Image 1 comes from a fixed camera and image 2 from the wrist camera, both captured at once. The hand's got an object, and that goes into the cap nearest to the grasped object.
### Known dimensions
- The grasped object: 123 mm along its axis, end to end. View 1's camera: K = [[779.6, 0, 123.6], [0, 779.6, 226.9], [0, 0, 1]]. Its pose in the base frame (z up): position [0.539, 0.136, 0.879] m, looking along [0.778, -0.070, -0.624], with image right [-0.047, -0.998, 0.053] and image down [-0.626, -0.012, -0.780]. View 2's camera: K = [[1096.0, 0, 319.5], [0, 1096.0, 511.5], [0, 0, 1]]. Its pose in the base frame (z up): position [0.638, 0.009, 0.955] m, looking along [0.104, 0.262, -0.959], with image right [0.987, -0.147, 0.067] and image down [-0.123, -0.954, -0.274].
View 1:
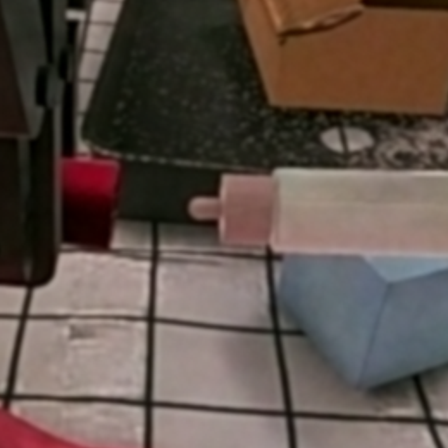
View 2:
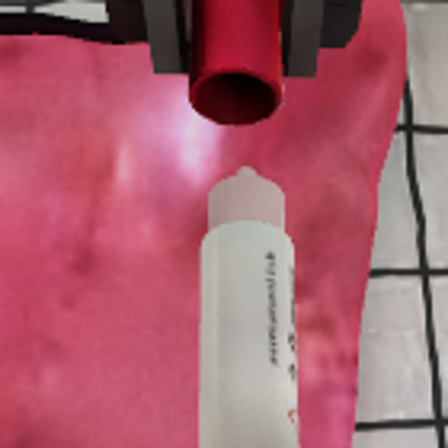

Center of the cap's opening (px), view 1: (115, 206)
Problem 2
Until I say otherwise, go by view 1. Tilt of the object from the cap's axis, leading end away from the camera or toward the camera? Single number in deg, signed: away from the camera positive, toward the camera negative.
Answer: 2.5
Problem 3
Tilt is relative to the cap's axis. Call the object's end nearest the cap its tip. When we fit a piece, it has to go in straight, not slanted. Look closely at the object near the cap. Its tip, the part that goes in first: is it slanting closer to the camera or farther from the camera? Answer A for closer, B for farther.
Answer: B
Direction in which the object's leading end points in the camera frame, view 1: [-1.00, -0.03, 0.07]
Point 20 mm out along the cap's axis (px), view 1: (225, 216)
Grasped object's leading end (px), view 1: (188, 207)
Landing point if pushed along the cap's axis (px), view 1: (116, 201)
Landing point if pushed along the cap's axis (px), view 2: (246, 100)
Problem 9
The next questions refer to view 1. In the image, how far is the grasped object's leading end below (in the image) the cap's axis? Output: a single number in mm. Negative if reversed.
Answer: -1.0
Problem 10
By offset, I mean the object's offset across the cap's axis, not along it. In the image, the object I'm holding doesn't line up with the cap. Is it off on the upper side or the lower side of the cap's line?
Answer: upper
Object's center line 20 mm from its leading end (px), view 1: (299, 210)
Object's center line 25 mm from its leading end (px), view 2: (247, 297)
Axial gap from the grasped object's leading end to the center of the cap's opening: 13.4 mm
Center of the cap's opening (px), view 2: (235, 99)
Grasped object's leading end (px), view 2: (246, 168)
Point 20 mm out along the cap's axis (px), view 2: (235, 202)
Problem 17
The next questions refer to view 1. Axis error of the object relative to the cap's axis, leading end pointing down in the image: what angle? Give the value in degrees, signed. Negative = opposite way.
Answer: 3.9
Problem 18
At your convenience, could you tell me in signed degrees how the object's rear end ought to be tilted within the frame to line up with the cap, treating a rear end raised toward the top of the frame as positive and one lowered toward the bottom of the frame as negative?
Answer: -3.9°
